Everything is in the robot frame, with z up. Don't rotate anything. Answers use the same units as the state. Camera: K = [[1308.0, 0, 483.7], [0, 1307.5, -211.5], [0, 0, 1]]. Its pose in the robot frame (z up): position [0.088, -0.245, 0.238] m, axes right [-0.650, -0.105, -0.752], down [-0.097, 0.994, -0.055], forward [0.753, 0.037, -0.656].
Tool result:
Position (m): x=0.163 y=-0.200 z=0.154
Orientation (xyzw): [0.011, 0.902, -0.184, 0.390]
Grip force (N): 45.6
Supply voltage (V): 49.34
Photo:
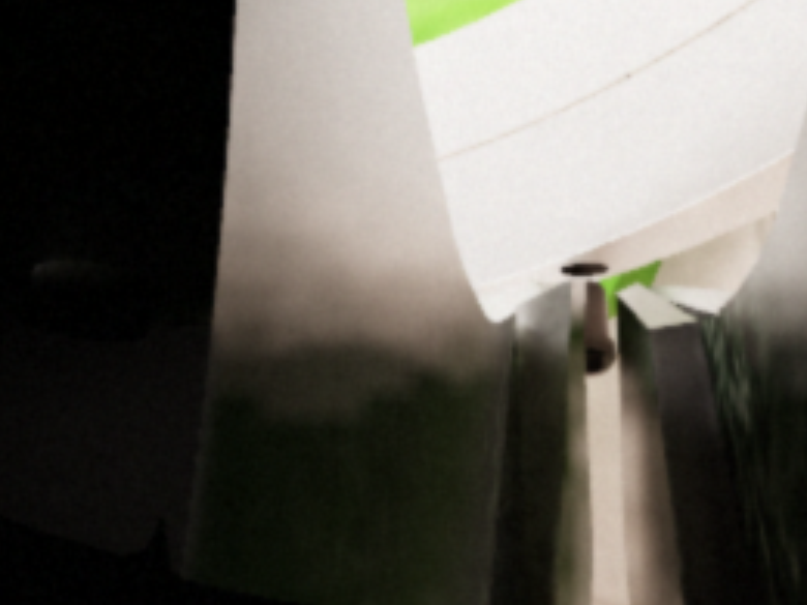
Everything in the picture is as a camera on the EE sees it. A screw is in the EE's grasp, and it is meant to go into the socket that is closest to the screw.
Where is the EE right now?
x=0.163 y=-0.200 z=0.154
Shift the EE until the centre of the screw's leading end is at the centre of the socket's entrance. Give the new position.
x=0.163 y=-0.202 z=0.154
